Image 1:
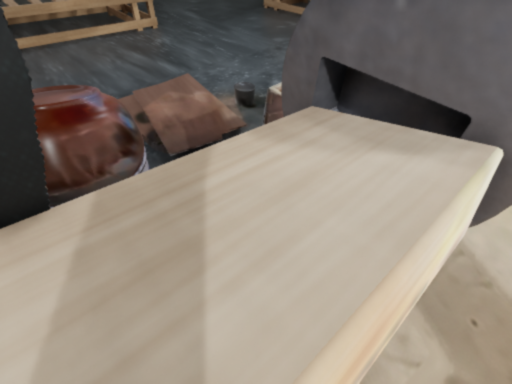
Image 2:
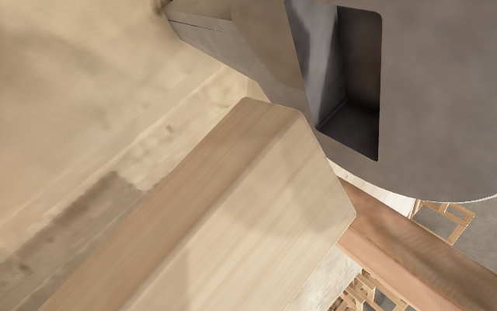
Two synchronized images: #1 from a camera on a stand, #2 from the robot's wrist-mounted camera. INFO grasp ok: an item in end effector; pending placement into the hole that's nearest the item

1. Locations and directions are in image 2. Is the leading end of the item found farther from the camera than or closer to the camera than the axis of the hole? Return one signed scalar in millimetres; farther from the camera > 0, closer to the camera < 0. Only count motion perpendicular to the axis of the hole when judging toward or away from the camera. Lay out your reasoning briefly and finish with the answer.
Image 2: leading end at (305, 158), hole at (337, 91)
Image 1: leading end at (379, 162), hole at (370, 120)
Let g be the gap along the axis, d the offset away from image 2's camera, and s the offset to the right in image 2
s ≈ 6.9 mm
In image 2 it looks 19.5 mm out along the axis: 0.85 g + 0.53 d - 0.03 s = 19.5
In image 1 it looks 11.3 mm across the axis (down is positive): 0.99 d - 0.1 s = 11.3
Solving: g = 15.6 mm, d = 12.1 mm
=> 12.1
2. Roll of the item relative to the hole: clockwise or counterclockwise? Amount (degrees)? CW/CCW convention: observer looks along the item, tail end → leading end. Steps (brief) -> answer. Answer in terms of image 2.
Across its leading end, its midline runs from (280, 146) to (336, 171)
Matched to the hole, that would run from (277, 142) to (338, 176)
So it's rolled about 13° counterclockwise
=> 13 deg counterclockwise
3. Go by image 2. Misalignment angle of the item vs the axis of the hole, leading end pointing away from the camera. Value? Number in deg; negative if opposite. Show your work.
Leading end at (305, 158)
50 mm back along its center line: (188, 294)
If it were straight, that would be at (179, 286)
The difference has a component of 0.5 px farther from the camera
At about 1.18 px/mm, that's 0.5 / 1.18 = 0.4 mm
Its tail end leans asin(0.4 / 50) = 0° that way
=> 0
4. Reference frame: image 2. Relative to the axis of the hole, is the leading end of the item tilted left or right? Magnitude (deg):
4 deg left
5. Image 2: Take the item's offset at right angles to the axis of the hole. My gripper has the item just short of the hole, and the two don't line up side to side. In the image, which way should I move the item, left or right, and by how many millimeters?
Left, 6.9 mm
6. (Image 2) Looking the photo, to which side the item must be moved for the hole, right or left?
Left
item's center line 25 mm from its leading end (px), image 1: (321, 202)
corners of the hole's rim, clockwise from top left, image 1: (321, 55), (474, 117), (423, 190), (308, 121)
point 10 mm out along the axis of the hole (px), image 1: (351, 130)
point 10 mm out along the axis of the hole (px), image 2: (312, 115)
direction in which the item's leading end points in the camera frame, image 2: [0.66, -0.73, 0.19]
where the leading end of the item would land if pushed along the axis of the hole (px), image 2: (339, 123)
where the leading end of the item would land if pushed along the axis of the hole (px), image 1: (408, 142)
